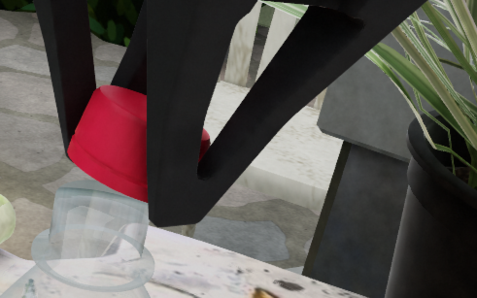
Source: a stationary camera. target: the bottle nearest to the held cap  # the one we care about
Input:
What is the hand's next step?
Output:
Tilt the held cap's upper end 14 degrees left and 7 degrees to the near side, pivoting on its leading end. Shift the held cap 4.1 mm left. Then slide it straight on.
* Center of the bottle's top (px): (103, 201)
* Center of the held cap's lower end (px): (125, 174)
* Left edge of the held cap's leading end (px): (67, 149)
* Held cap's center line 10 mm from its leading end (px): (142, 139)
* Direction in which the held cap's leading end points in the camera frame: [-0.40, 0.86, 0.32]
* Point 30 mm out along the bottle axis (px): (124, 91)
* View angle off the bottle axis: 64 degrees
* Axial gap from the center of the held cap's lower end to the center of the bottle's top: 8.9 mm
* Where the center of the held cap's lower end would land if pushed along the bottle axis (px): (119, 206)
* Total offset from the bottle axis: 4.2 mm
